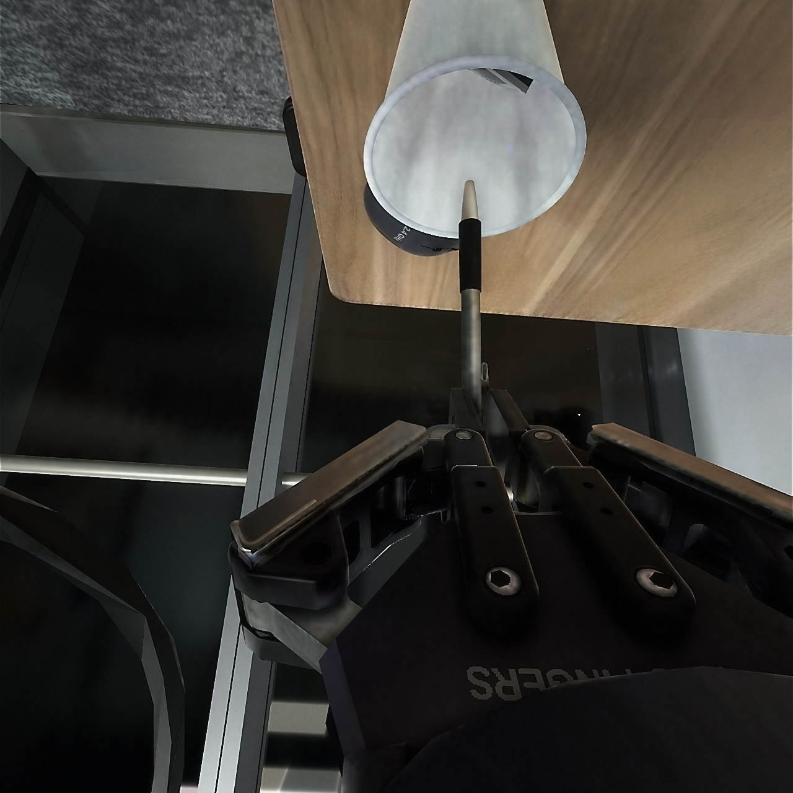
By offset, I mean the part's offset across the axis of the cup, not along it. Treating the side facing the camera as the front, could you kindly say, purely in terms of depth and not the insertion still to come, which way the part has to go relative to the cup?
Toward the front

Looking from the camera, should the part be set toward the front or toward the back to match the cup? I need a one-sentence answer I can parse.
It should be set toward the front.

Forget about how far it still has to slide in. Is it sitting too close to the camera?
No

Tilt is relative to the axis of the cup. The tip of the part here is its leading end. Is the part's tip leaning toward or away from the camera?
It's leaning toward the camera.

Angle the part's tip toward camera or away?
away

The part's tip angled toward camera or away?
toward
